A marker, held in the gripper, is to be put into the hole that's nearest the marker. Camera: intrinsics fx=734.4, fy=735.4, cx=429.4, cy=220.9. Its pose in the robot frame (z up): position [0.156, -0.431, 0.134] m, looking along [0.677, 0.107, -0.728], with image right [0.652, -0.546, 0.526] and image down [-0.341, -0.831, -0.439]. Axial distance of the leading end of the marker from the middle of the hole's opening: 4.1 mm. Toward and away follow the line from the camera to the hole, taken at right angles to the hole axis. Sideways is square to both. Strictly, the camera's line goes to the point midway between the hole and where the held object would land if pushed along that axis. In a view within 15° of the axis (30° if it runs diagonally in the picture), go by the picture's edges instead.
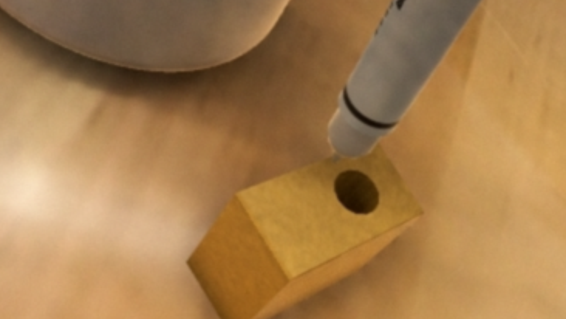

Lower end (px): [334, 160]
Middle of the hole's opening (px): [357, 191]
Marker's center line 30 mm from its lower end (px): [407, 48]
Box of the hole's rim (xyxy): [334, 169, 379, 214]
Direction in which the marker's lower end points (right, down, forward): [-0.46, 0.50, 0.74]
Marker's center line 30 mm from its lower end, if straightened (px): [421, 60]
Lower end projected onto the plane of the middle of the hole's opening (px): [324, 171]
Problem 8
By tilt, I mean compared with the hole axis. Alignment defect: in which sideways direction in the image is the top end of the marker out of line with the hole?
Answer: Left
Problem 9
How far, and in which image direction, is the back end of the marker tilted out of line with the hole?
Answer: 5° to the left
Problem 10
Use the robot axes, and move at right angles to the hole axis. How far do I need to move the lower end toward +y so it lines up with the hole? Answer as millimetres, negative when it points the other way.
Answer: -5.9
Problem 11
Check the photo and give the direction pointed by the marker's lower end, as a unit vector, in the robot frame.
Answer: [0.03, -0.08, -1.00]
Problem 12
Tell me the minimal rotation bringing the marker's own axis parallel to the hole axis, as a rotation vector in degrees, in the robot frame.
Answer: [5, 2, 0]
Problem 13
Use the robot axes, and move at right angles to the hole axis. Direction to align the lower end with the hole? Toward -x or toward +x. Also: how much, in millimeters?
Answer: +x, 3.8 mm
